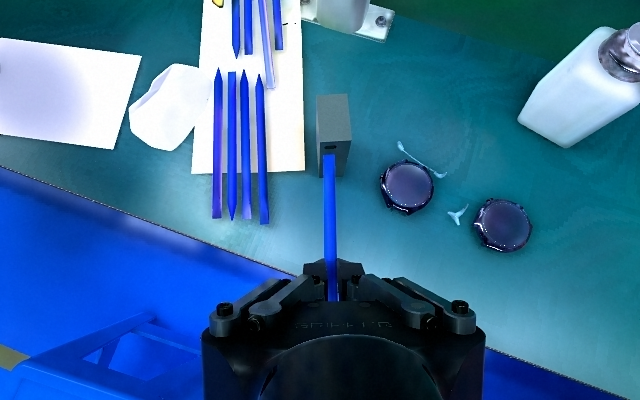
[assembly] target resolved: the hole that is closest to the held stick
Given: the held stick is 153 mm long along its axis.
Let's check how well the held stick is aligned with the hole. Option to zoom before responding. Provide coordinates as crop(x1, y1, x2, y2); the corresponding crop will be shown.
crop(270, 120, 370, 220)
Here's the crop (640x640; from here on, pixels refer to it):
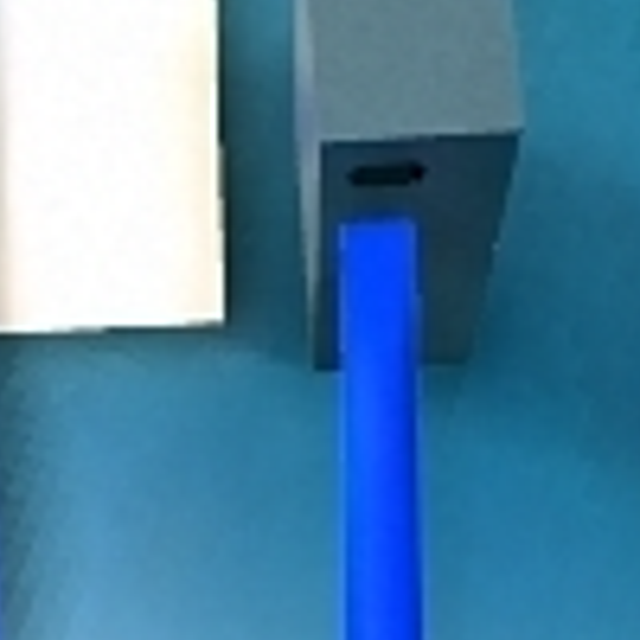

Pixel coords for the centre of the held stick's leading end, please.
(378, 223)

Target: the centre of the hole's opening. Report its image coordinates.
(386, 175)

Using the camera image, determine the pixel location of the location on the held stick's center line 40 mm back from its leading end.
(383, 562)

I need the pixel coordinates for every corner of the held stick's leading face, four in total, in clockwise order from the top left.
(340, 223), (414, 218), (415, 223), (342, 228)

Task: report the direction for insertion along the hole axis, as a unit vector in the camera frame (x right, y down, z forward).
[-0.07, -0.96, 0.26]

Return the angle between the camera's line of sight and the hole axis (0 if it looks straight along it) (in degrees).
66.6 deg

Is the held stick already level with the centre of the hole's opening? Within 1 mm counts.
No

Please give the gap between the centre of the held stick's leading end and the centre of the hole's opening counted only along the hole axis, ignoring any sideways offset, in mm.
8.4 mm

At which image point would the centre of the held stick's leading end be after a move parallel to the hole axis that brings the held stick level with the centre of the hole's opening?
(372, 154)

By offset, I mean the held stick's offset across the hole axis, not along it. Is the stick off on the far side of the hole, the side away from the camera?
No

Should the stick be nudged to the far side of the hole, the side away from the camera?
Yes

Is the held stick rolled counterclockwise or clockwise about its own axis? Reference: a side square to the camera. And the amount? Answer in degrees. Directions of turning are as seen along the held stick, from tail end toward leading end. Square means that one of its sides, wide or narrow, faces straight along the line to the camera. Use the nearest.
Can't tell exactly from this view: probably between 24.0 deg clockwise and 16.0 deg counterclockwise. I'd look again from closer, or from another side.

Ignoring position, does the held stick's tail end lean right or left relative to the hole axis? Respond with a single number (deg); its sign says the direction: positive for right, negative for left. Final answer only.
-3.5
